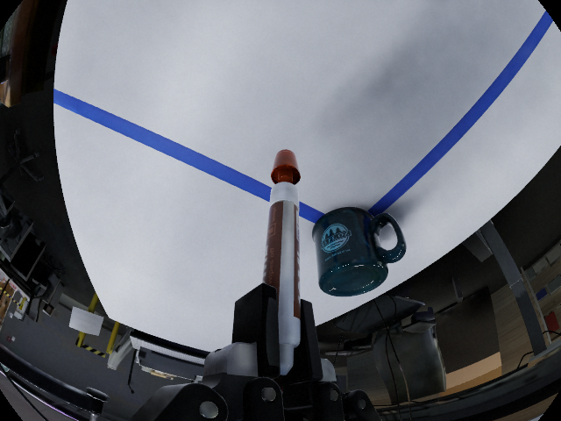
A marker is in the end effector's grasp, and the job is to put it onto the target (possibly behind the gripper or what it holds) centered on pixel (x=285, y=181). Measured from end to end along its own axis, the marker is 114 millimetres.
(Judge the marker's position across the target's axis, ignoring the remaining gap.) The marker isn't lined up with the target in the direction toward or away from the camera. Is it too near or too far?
Too far
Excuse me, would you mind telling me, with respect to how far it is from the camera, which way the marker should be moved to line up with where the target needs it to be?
Nearer the camera
